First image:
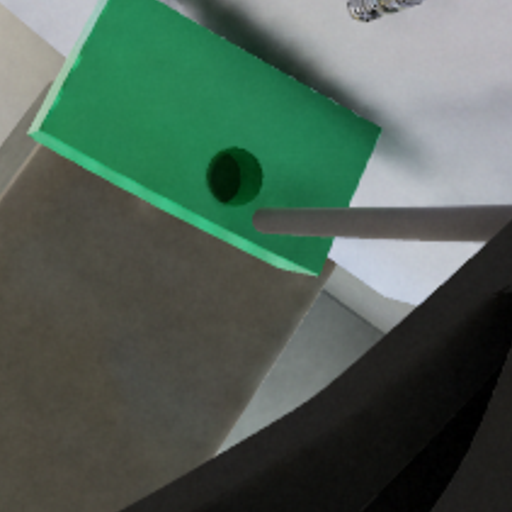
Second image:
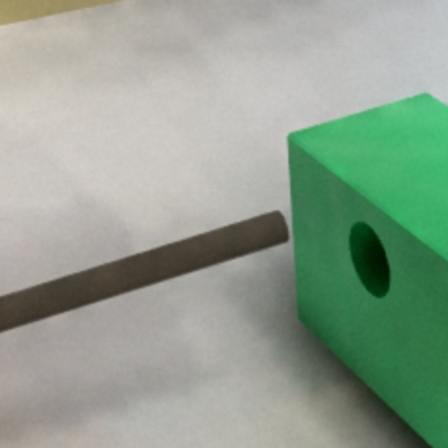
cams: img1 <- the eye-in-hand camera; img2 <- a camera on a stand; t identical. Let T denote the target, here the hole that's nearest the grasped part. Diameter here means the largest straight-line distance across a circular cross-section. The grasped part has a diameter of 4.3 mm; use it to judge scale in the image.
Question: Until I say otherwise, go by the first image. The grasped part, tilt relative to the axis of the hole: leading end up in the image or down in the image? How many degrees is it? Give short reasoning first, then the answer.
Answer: Leading end at (264, 220)
50 mm back along its center line: (433, 223)
If it were straight, that would be at (397, 230)
The difference has a component of 6.3 px up in the image
At about 8.18 px/mm, that's 6.3 / 8.18 = 0.8 mm
Its tail end leans asin(0.8 / 50) = 1° that way, so its leading end points down in the image
So: 1 degree down

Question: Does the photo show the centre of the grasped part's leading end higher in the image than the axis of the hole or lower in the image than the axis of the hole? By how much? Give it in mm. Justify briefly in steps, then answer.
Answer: Leading end at (264, 220), hole at (234, 176)
Gap along the axis ≈ 9.4 mm
Pushed straight in, it lands at (247, 218)
Its miss has a component of 41.3 px down in the image
Scale that way ≈ 5.78 px/mm
Offset = 41.3 / 5.78 = 7.1 mm
So: 7.1 mm lower

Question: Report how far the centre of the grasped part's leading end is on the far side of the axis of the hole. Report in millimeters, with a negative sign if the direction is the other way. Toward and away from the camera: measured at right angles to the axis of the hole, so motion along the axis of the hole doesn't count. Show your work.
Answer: The first image: leading end at (264, 220), hole at (234, 176)
The second image: leading end at (282, 226), hole at (369, 259)
Let g be the gap along the axis, d the offset away from the first image's camera, and s the offset downward in the first image
s ≈ 7.1 mm
In the first image it looks 4.5 mm out along the axis: 0.29 g + 0.95 d - 0.06 s = 4.5
In the second image it looks 9.0 mm out along the axis: 0.91 g + 0.41 d - 0.07 s = 9.0
Solving: g = 9.4 mm, d = 2.3 mm
So: 2.3

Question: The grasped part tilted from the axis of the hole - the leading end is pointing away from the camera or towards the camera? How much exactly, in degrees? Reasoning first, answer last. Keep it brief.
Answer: Leading end at (264, 220)
50 mm back along its center line: (433, 223)
If it were straight, that would be at (397, 230)
The difference has a component of 36.5 px away from the camera
At about 7.38 px/mm, that's 36.5 / 7.38 = 4.9 mm
Its tail end leans asin(4.9 / 50) = 6° that way, so its leading end points towards the camera
So: 6 degrees towards
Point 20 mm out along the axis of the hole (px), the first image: (272, 175)
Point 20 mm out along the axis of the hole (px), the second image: (227, 305)
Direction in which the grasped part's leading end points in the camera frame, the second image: [0.95, -0.30, 0.12]
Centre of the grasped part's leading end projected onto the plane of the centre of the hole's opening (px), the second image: (347, 205)

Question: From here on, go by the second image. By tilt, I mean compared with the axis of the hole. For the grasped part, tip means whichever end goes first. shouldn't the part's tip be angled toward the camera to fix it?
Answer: no

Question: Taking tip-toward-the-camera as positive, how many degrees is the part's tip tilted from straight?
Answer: 6 degrees

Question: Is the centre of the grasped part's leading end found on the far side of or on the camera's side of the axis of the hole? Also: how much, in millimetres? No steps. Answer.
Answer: 1.3 mm to the far side

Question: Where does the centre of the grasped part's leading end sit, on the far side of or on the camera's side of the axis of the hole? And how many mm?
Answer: 1.3 mm to the far side
